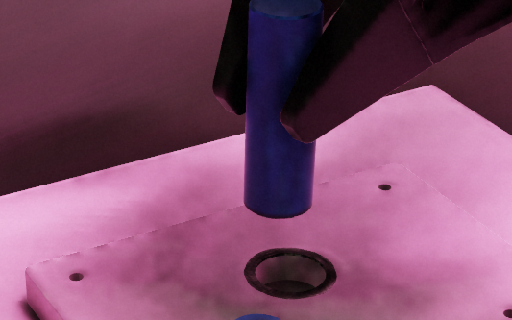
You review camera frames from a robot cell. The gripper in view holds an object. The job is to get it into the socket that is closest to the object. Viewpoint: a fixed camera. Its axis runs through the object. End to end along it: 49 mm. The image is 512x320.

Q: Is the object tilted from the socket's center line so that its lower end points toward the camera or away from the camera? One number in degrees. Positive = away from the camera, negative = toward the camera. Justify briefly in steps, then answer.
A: If it were straight, the object would be seen about 59° from end-on
It's seen about 60° from end-on
Its upper end leans 60 - 59 = 1° away from the camera, so its lower end points toward the camera
Answer: -1
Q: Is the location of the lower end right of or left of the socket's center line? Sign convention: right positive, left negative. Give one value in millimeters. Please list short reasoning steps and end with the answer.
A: Lower end at x=277, y=202, socket at x=290, y=272
Gap along the axis ≈ 21.1 mm
Pushed straight in, it lands at x=274, y=278
Its miss has a component of 15.4 px left
Scale that way ≈ 4.17 px/mm
Offset = 15.4 / 4.17 = 3.7 mm
Answer: -3.7
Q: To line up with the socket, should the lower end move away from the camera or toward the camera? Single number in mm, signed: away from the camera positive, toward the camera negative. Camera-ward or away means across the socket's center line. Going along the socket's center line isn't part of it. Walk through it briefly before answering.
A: Lower end at x=277, y=202, socket at x=290, y=272
Gap along the axis ≈ 21.1 mm
Pushed straight in, it lands at x=274, y=278
Its miss has a component of 6.6 px toward the camera
Scale that way ≈ 2.32 px/mm
Offset = 6.6 / 2.32 = 2.8 mm
Answer: 2.8
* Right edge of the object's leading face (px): x=312, y=204
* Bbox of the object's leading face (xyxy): [243, 185, 312, 220]
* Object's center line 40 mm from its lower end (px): x=284, y=43
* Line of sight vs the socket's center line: 56 degrees
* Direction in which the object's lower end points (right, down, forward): [0.00, 0.86, 0.51]
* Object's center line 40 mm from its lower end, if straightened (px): x=284, y=44
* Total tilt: 1 degree
